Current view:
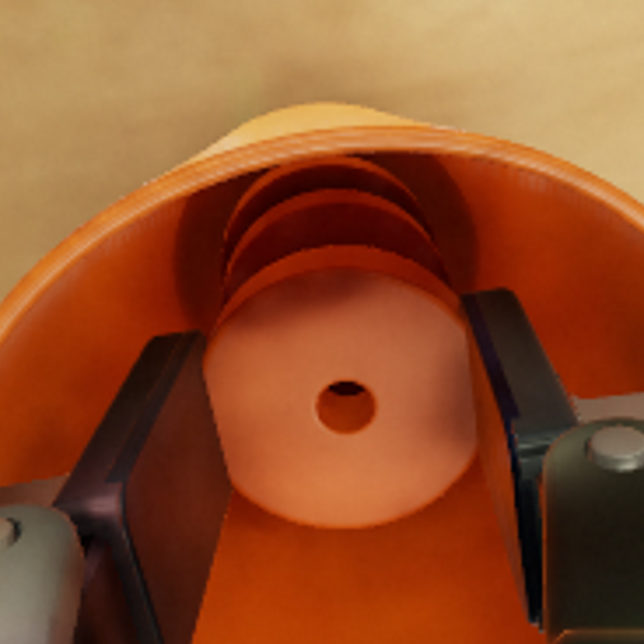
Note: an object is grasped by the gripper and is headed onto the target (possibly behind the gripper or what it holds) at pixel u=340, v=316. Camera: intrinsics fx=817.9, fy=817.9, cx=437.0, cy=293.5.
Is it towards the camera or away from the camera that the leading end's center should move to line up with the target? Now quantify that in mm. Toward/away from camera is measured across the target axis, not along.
0 mm

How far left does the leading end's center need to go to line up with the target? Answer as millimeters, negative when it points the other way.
-1
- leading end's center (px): (346, 372)
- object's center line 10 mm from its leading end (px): (345, 409)
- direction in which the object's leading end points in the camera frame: [-0.09, -0.36, 0.93]
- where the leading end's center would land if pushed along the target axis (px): (336, 316)
